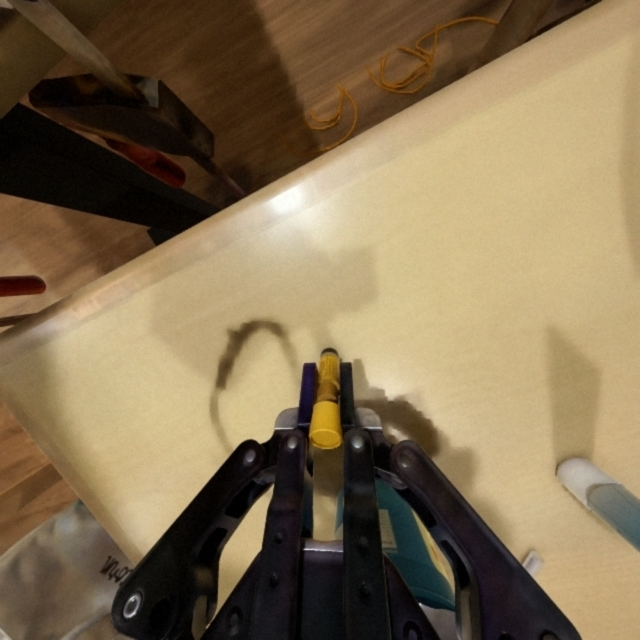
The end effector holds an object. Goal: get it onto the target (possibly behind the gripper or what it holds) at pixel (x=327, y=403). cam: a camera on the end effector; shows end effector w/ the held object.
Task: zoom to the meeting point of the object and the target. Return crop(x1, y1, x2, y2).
crop(270, 360, 370, 460)
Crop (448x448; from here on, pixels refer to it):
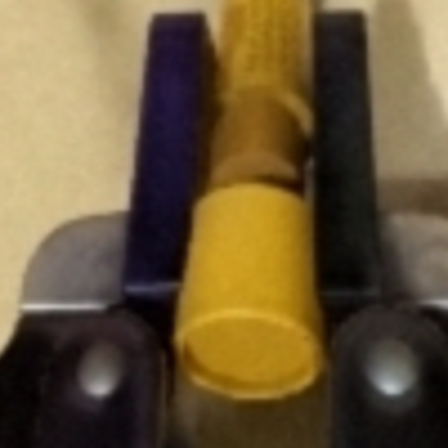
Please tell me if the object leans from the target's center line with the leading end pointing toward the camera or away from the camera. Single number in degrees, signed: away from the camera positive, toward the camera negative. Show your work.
If it were straight, the object would be seen about 35° from end-on
It's seen about 53° from end-on
Its back end leans 53 - 35 = 18° away from the camera, so its leading end points toward the camera
Answer: -18
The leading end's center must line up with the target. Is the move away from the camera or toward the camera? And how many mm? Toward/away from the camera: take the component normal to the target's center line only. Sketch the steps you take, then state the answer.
Leading end at [255, 226], target at [255, 195]
Gap along the axis ≈ 3.5 mm
Pushed straight on, it lands at [256, 208]
Its miss has a component of 12.6 px away from the camera
Scale that way ≈ 7.58 px/mm
Offset = 12.6 / 7.58 = 1.7 mm
Answer: toward, 1.7 mm
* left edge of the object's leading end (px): [188, 221]
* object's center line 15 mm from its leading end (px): [248, 355]
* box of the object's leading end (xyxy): [188, 181, 322, 268]
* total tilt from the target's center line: 18 degrees
